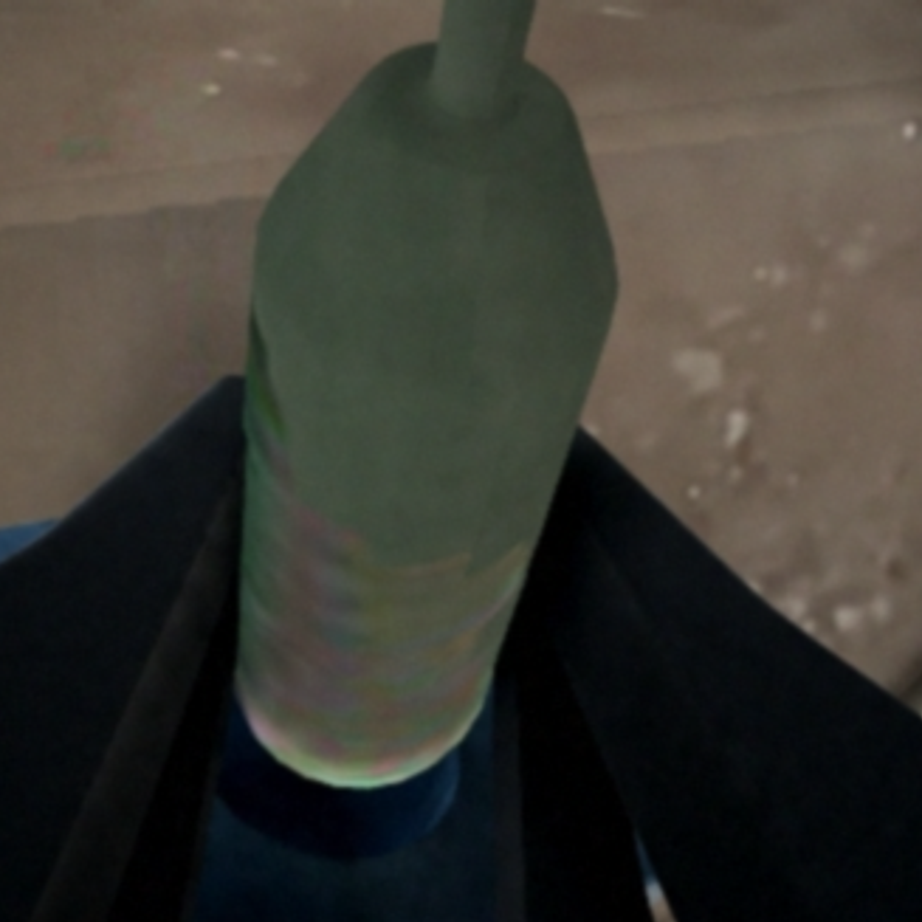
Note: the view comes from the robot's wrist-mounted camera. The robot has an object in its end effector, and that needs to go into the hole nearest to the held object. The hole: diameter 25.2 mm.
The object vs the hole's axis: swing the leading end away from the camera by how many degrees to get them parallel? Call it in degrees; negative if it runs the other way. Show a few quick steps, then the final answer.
If it were straight, the object would be seen about 42° from end-on
It's seen about 28° from end-on
Its tail end leans 42 - 28 = 14° closer to the camera, so its leading end points farther from the camera
Answer: -14
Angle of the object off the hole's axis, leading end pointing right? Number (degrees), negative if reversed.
7
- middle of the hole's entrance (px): [328, 733]
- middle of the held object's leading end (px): [355, 680]
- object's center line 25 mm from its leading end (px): [388, 514]
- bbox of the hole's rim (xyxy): [188, 626, 459, 859]
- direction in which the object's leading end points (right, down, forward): [-0.13, 0.58, 0.80]
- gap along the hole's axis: 8.0 mm
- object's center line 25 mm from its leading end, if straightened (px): [452, 471]
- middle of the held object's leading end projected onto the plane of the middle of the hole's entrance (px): [329, 734]
